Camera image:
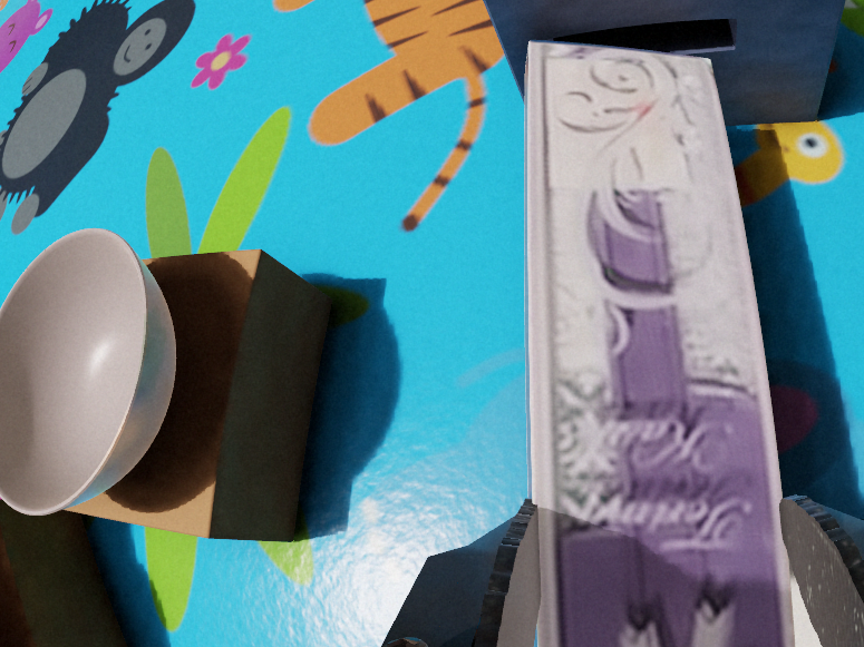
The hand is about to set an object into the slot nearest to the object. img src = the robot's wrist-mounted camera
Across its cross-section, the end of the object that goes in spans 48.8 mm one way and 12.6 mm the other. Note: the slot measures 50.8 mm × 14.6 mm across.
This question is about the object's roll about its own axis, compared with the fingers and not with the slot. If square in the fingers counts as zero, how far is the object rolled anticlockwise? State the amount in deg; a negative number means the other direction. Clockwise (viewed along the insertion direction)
-13
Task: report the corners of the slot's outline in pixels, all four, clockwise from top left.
(545, 38), (737, 17), (735, 51), (555, 70)
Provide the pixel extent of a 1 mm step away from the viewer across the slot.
2.3
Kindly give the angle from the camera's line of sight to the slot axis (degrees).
48
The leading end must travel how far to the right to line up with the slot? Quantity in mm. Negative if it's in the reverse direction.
7.5
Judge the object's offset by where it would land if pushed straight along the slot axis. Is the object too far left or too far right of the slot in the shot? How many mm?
Left, 7.5 mm
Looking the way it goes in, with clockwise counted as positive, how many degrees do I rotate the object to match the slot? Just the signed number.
-18
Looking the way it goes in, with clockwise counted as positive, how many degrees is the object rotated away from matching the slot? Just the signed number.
+18
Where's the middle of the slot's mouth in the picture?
(643, 42)
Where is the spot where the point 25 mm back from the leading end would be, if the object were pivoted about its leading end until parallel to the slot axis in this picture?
(627, 133)
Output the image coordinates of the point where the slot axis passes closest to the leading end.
(646, 57)
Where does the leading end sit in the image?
(618, 61)
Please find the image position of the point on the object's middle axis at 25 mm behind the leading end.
(624, 125)
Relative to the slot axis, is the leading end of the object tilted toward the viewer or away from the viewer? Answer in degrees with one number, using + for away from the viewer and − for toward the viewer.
8
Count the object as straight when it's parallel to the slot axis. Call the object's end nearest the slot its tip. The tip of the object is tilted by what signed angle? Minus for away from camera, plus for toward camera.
-8°
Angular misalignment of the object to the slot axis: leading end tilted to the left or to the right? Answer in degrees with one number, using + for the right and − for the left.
1
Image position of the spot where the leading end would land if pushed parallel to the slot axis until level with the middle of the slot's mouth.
(616, 45)
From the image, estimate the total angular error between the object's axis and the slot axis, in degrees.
8
